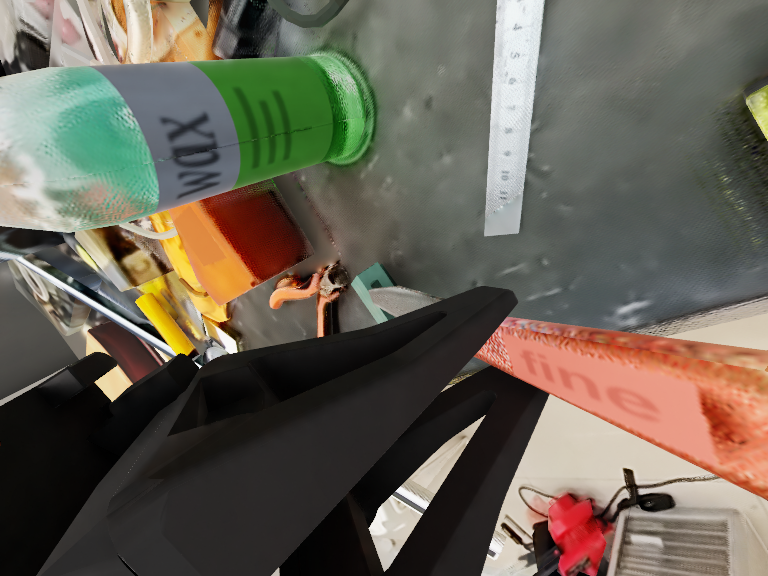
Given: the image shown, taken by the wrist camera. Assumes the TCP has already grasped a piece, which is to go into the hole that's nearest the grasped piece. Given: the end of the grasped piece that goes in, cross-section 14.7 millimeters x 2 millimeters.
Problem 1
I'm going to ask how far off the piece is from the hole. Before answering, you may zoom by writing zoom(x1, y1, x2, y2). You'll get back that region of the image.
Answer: zoom(320, 240, 420, 340)
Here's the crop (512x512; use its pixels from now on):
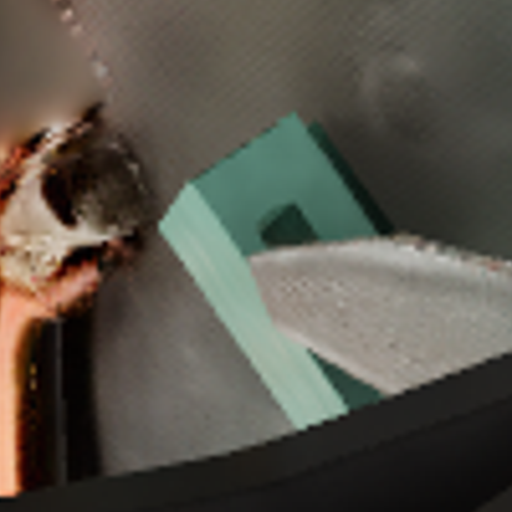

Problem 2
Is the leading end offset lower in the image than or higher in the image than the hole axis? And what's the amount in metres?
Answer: lower, 0.0020 m

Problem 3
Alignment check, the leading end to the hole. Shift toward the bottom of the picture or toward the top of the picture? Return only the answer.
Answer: up

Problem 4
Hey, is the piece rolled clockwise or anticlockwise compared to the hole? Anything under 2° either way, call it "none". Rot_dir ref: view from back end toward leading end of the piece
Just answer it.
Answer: clockwise

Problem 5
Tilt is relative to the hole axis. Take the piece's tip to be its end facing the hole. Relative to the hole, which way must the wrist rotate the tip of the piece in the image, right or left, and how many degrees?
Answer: Right, 8 degrees

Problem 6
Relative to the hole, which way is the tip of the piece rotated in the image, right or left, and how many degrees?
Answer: Left, 8 degrees

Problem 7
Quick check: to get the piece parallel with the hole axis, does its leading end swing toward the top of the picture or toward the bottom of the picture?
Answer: down
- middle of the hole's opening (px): (317, 277)
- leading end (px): (265, 290)
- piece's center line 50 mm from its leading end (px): (433, 338)

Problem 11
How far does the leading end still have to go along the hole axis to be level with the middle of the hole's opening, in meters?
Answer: Can't tell exactly when looking along the axis: probably 0.0000 to 0.0150 m. A look from the side would settle it.
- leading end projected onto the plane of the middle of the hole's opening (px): (260, 294)
